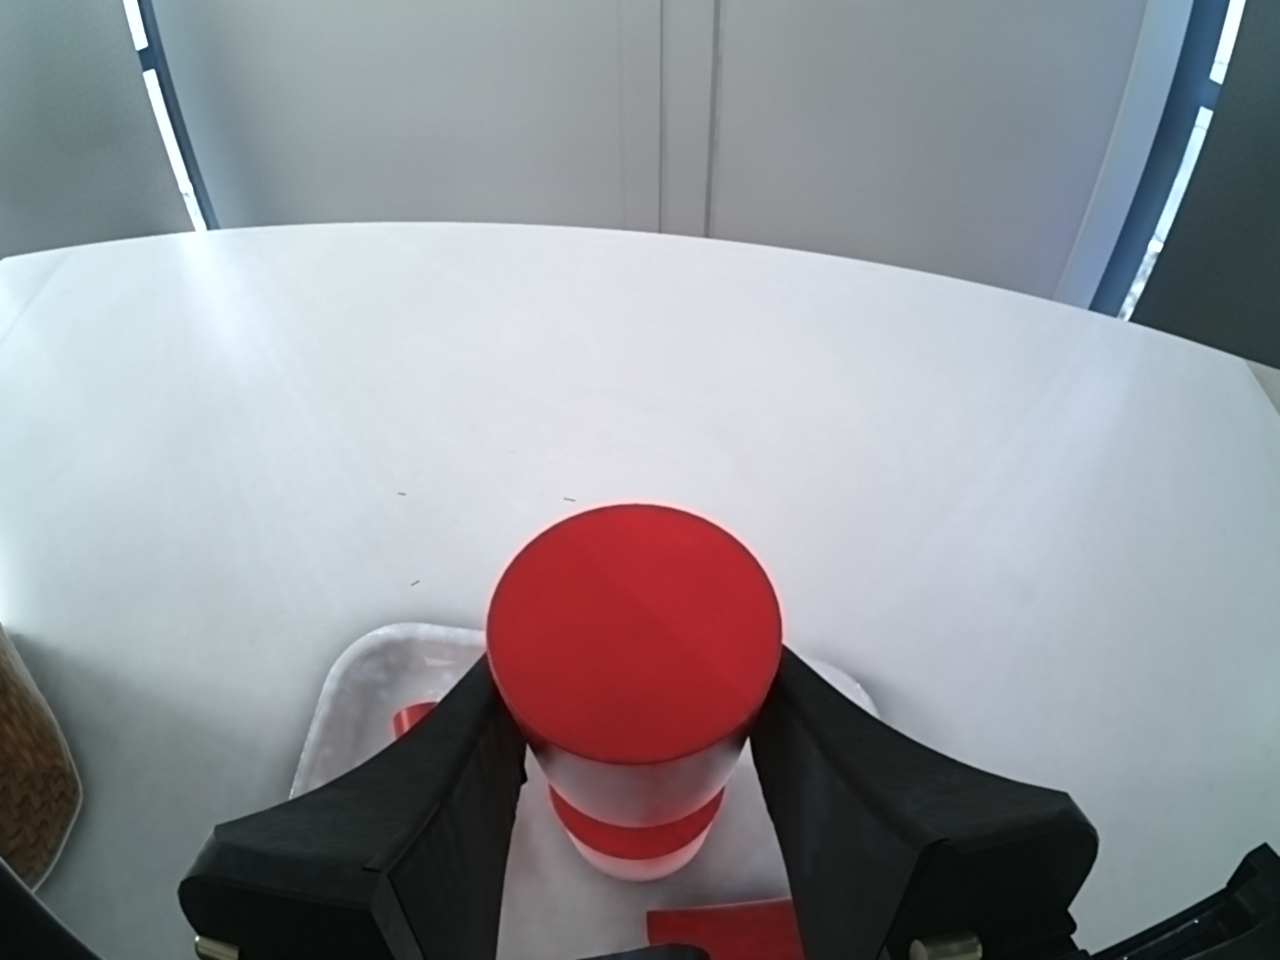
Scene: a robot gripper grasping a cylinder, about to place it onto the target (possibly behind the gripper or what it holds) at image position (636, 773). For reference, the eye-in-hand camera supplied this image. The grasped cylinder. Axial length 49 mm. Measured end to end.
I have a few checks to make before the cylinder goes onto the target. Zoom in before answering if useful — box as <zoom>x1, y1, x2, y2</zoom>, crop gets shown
<zoom>410, 520, 850, 960</zoom>
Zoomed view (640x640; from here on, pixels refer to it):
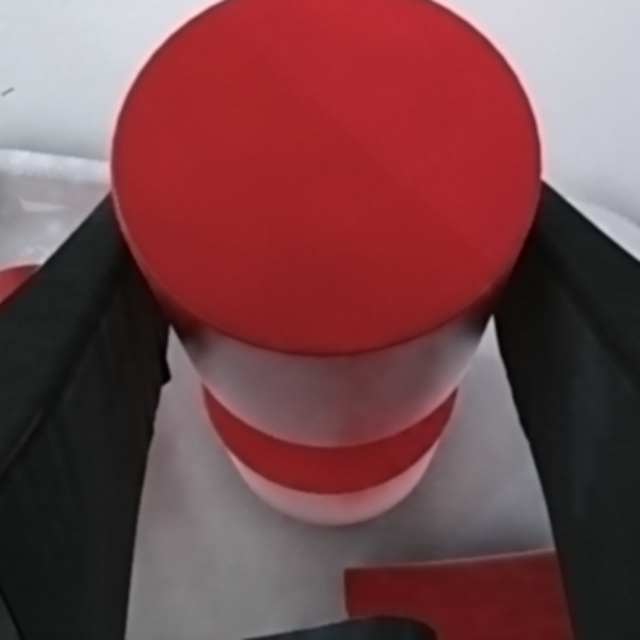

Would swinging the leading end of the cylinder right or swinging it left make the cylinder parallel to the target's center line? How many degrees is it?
0.2° left

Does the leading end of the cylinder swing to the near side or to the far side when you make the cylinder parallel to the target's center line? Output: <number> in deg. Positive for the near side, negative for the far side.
0.8

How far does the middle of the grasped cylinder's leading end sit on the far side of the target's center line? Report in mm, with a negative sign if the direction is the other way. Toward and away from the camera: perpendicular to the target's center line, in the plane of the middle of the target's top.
2.6

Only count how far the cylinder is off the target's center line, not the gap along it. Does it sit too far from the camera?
Yes.
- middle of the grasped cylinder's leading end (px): (331, 300)
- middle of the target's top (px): (329, 368)
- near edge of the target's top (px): (334, 495)
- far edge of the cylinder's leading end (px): (326, 166)
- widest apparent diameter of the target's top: 259 px
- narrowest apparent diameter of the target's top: 239 px
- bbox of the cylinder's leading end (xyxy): [180, 166, 483, 447]
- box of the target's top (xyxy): [200, 251, 459, 492]
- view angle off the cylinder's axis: 19.1°
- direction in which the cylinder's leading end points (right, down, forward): [0.01, 0.65, 0.76]
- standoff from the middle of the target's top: 28.3 mm
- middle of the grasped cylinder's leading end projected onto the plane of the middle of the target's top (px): (333, 354)
